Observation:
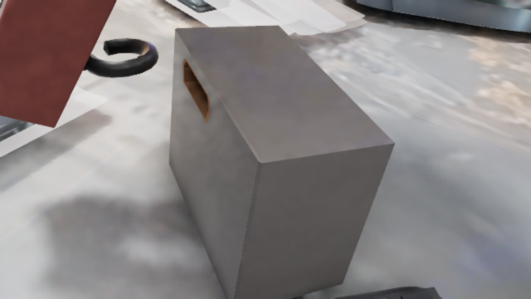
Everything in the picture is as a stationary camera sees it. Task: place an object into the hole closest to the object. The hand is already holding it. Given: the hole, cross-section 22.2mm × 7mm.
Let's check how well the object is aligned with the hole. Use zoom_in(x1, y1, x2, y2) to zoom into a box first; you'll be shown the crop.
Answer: zoom_in(70, 0, 240, 170)
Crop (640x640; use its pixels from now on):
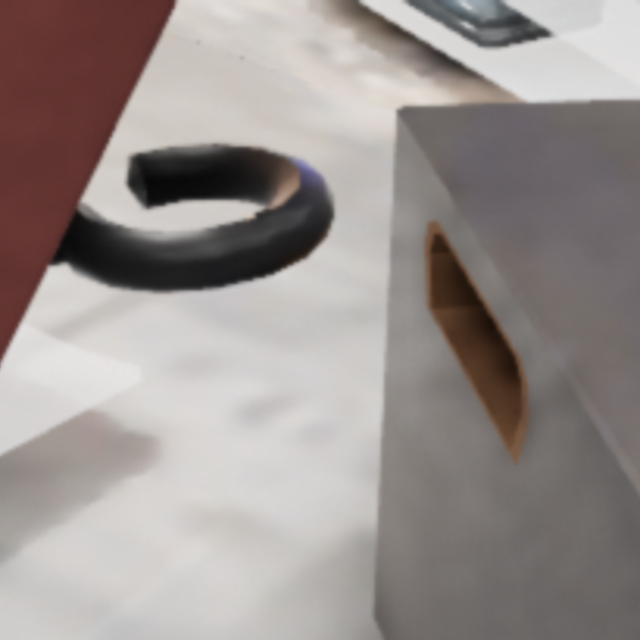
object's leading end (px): (333, 193)
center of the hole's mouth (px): (472, 334)
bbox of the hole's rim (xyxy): [429, 233, 521, 443]
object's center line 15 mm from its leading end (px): (123, 225)
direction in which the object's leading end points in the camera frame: [0.92, -0.21, 0.33]
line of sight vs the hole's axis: 73°
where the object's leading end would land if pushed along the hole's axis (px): (423, 189)

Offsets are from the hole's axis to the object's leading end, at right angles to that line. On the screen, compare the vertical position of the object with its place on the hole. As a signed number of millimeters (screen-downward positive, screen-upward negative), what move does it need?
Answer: +11 mm

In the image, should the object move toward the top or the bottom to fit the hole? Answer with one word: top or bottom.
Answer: bottom

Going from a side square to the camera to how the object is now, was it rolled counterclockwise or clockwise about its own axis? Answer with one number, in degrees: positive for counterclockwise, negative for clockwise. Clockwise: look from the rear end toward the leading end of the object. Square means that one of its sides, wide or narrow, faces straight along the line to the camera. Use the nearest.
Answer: -23

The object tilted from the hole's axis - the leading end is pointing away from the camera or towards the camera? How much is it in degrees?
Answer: towards, 4°

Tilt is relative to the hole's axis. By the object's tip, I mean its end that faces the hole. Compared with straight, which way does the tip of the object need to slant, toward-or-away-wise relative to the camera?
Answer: Away from the camera

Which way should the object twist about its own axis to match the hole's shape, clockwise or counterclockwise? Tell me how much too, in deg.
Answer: clockwise, 5°

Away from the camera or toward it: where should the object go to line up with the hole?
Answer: Toward it

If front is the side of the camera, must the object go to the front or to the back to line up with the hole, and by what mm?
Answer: To the front, 9 mm.
